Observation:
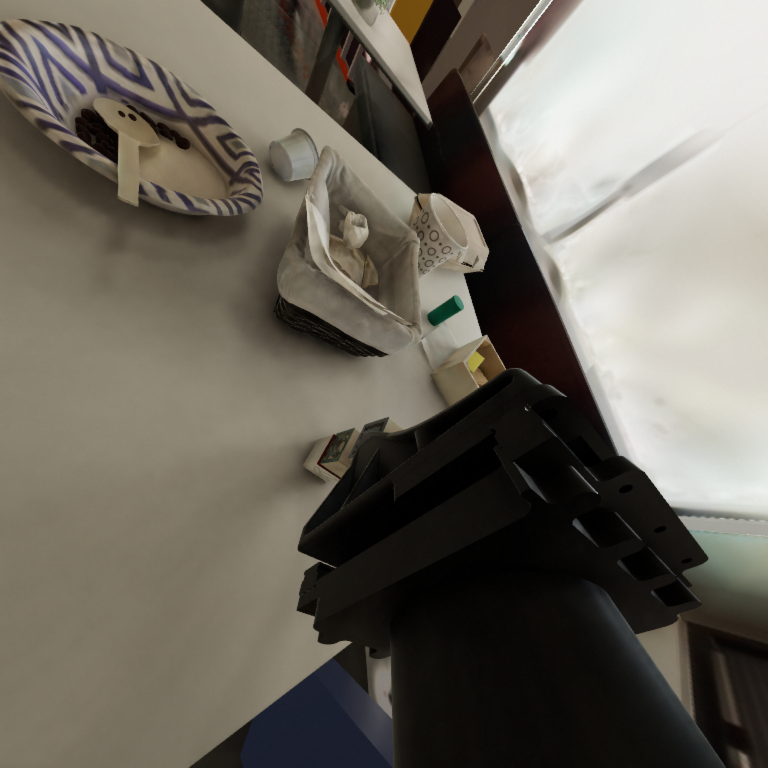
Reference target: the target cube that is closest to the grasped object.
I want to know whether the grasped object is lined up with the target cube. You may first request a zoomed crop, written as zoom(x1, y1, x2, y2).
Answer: zoom(310, 400, 420, 510)
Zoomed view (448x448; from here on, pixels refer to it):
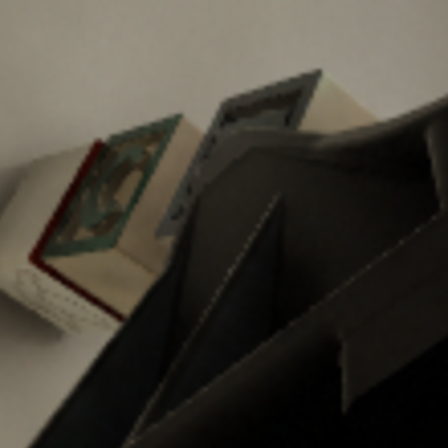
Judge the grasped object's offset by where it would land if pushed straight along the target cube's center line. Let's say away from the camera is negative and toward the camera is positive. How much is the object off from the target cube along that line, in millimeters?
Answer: -2.4 mm
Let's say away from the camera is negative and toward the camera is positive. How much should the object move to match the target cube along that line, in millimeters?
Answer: +2.4 mm
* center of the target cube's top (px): (207, 219)
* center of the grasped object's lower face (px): (249, 211)
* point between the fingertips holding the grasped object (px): (294, 192)
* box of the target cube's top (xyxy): [111, 110, 290, 333]
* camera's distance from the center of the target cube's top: 19.1 cm
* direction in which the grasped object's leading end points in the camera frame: [-0.61, 0.33, 0.72]
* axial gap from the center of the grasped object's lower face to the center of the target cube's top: 10.4 mm
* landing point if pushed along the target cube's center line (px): (217, 216)
